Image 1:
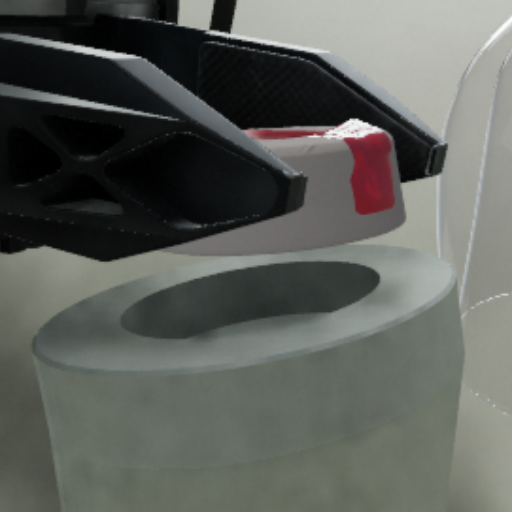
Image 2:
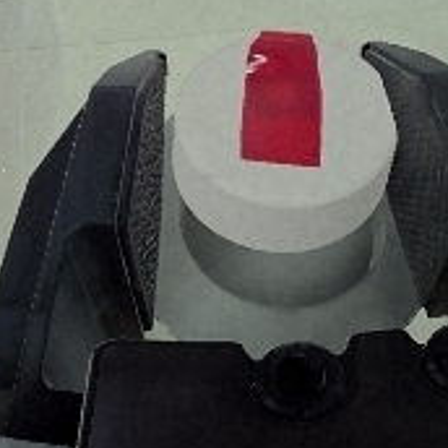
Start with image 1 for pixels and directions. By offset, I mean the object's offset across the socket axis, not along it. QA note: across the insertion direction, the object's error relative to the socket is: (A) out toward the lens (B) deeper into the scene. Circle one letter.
A
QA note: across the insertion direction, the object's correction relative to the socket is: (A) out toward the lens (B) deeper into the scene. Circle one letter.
B
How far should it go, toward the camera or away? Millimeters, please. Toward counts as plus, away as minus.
-2.5 mm
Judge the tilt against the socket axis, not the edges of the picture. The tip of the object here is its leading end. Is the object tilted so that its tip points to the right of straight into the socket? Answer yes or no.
no
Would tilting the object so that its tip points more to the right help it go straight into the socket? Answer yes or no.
yes
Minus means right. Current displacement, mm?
-5.6 mm
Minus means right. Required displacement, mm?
5.6 mm
